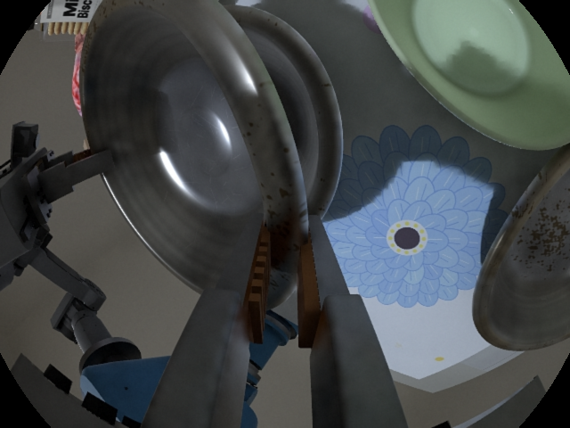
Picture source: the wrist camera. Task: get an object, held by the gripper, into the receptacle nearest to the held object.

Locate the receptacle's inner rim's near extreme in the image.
x=317, y=110

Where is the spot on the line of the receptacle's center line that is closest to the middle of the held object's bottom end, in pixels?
x=197, y=145

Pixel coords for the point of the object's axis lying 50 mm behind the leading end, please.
x=138, y=179

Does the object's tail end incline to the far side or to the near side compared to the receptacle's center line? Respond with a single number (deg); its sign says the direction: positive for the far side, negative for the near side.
+1.2

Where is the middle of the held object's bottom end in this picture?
x=204, y=142

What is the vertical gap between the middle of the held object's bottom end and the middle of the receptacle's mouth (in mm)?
8 mm

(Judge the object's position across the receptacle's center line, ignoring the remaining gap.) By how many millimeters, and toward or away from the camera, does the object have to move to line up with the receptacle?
8 mm away from the camera.

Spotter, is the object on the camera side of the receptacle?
Yes

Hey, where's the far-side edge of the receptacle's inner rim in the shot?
x=157, y=162

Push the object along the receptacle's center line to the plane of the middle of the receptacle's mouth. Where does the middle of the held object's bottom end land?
x=212, y=139

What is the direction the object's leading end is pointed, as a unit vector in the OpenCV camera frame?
[0.48, -0.55, 0.68]

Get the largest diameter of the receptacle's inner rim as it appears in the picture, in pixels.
227 px

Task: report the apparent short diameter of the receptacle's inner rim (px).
167 px

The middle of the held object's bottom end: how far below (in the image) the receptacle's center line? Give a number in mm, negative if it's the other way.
0

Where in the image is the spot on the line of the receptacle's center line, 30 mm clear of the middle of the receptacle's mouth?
x=170, y=156

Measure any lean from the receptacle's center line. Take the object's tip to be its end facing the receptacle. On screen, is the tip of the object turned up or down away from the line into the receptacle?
up

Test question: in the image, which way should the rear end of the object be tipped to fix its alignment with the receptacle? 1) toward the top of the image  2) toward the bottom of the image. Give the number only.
1

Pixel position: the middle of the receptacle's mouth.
x=205, y=142
